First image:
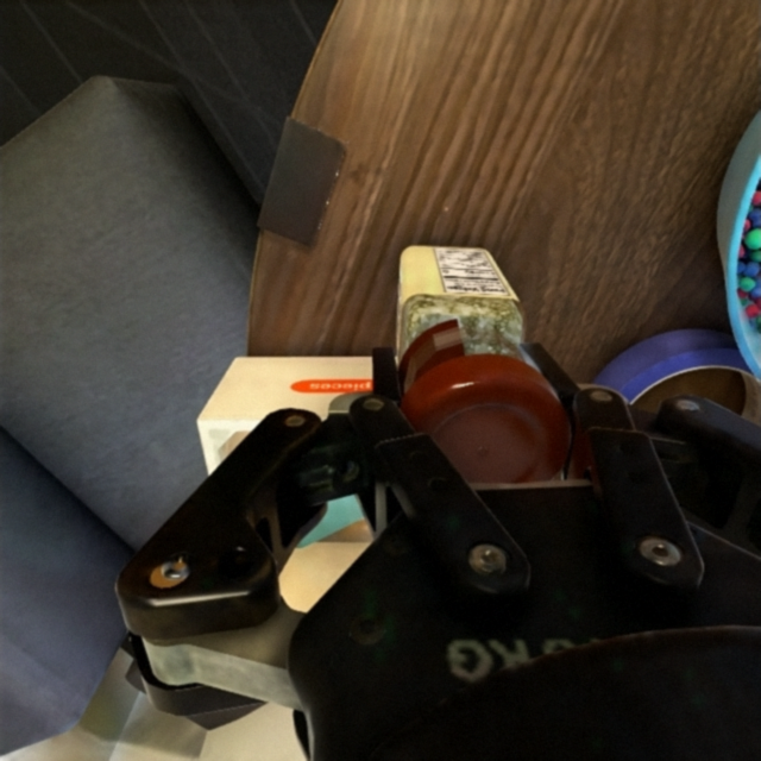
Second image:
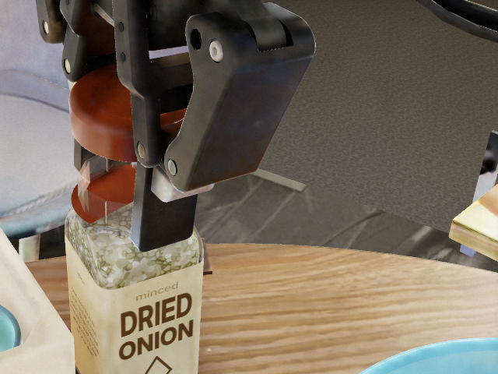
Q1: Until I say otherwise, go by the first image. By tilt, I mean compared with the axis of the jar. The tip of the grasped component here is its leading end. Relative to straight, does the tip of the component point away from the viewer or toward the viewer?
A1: toward

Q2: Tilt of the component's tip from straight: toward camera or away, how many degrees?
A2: Toward, 3°

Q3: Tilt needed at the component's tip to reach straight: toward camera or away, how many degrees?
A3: Away, 3°

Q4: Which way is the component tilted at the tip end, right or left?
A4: Left

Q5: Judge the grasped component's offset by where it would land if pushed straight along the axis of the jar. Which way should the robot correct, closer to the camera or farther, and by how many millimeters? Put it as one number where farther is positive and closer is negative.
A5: +2.1 mm

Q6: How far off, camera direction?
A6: 2.1 mm too close to the camera.

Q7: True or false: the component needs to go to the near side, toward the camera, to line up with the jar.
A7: False
